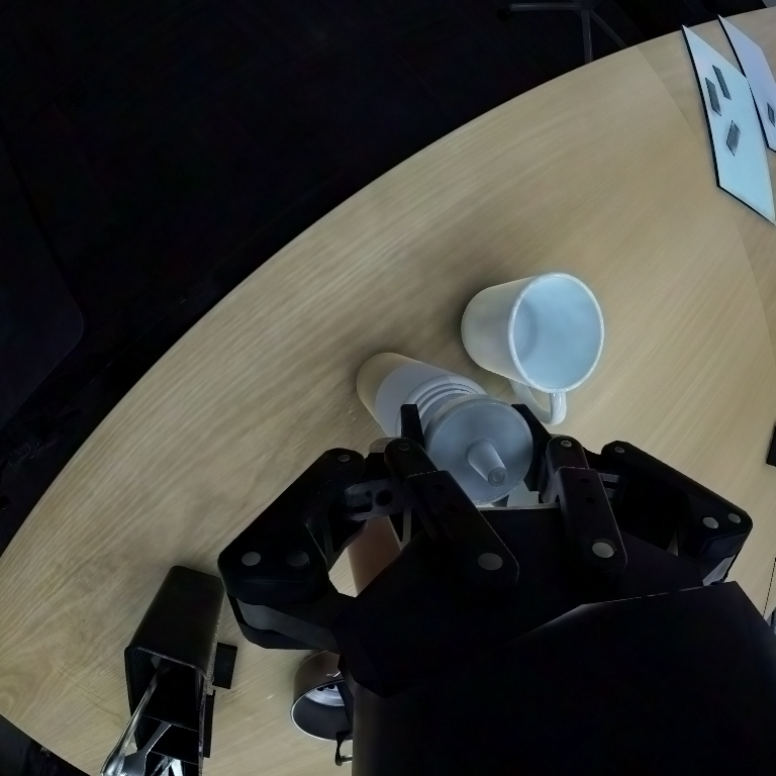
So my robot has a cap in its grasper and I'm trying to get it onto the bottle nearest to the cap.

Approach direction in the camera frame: [-0.21, -0.16, 0.96]
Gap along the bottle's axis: 19.9 mm
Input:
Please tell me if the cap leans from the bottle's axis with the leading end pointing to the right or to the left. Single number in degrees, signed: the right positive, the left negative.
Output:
+12
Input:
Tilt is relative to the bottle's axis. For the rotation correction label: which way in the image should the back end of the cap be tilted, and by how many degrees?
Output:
Right, 12°
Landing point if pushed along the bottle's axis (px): (455, 432)
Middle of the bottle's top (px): (459, 436)
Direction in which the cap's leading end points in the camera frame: [0.00, -0.12, 0.99]
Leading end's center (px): (474, 446)
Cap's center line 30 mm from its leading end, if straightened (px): (513, 475)
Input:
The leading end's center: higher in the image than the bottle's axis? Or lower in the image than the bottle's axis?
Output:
Higher
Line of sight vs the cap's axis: 20°
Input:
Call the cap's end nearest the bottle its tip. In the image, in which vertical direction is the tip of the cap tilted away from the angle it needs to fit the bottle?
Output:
Down
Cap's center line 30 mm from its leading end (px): (495, 472)
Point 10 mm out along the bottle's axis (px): (468, 443)
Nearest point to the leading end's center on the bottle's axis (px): (479, 450)
